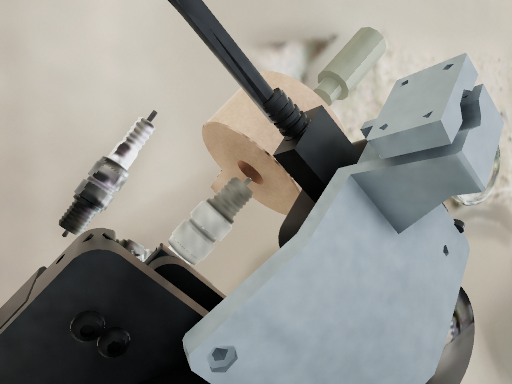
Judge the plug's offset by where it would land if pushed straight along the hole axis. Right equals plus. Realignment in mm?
-1.7 mm
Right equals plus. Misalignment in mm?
1.7 mm
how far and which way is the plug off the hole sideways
1.7 mm right
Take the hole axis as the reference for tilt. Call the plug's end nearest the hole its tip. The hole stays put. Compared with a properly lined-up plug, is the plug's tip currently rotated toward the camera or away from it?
The tip is rotated 13.2° toward the camera.
